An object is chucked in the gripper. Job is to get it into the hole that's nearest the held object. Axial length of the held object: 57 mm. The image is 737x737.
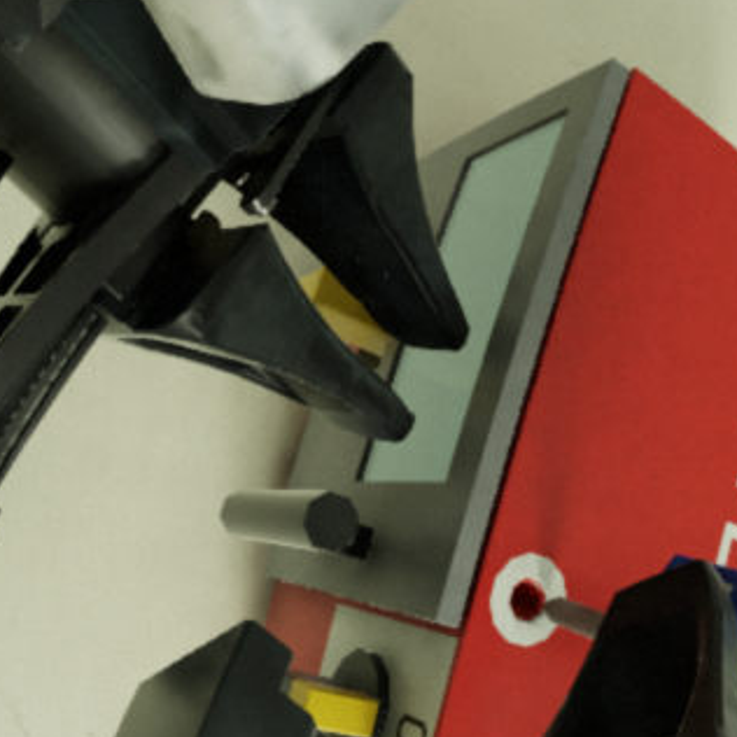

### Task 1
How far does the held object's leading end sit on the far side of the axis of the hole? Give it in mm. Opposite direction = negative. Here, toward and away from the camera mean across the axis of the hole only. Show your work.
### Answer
Leading end at (546, 605), hole at (529, 599)
Gap along the axis ≈ 1.8 mm
Pushed straight in, it lands at (541, 604)
Its miss has a component of 12.9 px to the far side
Scale that way ≈ 3.64 px/mm
Offset = 12.9 / 3.64 = 3.5 mm
Answer: 3.5
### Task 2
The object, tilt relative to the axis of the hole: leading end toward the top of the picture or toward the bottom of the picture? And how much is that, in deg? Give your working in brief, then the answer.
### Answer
Leading end at (546, 605)
10 mm back along its center line: (571, 615)
If it were straight, that would be at (574, 611)
The difference has a component of 4.8 px toward the bottom of the picture
At about 4.74 px/mm, that's 4.8 / 4.74 = 1.0 mm
Its rear end leans asin(1.0 / 10) = 6° that way, so its leading end points toward the top of the picture
Answer: Up, 6°
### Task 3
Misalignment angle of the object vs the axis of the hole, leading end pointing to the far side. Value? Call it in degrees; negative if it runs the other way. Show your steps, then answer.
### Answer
If it were straight, the object would be seen about 37° from end-on
It's seen about 35° from end-on
Its rear end leans 37 - 35 = 2° to the near side, so its leading end points to the far side
Answer: 2
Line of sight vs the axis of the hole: 36°
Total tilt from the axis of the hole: 6°
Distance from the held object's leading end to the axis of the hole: 3.6 mm
